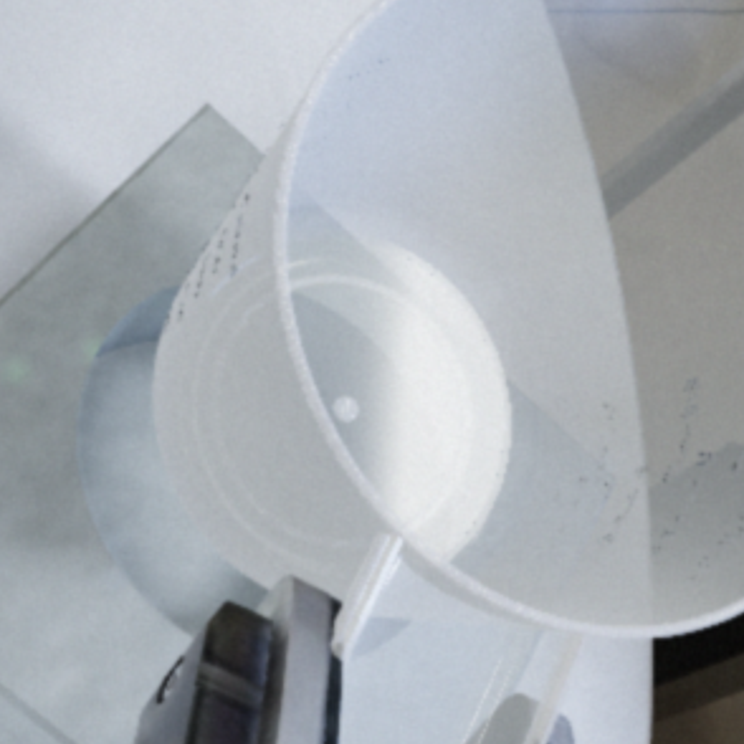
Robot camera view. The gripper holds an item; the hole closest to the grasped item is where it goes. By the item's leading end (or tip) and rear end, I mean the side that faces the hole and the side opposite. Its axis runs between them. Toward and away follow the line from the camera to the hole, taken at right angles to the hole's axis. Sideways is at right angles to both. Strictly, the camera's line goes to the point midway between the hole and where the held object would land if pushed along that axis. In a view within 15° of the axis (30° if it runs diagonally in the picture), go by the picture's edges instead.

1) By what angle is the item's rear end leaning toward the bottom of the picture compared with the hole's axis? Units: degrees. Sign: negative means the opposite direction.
+5
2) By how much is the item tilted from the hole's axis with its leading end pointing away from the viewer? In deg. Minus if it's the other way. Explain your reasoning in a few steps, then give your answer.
If it were straight, the item would be seen about 40° from end-on
It's seen about 24° from end-on
Its rear end leans 40 - 24 = 16° toward the viewer, so its leading end points away from the viewer
Final answer: +16
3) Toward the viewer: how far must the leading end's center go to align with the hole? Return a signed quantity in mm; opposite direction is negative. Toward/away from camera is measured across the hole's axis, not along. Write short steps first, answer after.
Leading end at x=343, y=410, hole at x=278, y=462
Gap along the axis ≈ 22.8 mm
Pushed straight in, it lands at x=279, y=460
Its miss has a component of 2.3 px away from the viewer
Scale that way ≈ 4.56 px/mm
Offset = 2.3 / 4.56 = 0.5 mm
Final answer: +0.5
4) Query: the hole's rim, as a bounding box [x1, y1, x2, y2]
[76, 279, 452, 667]
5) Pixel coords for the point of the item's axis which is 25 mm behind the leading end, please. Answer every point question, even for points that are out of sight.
x=404, y=380
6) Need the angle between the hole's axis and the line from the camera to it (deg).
36°
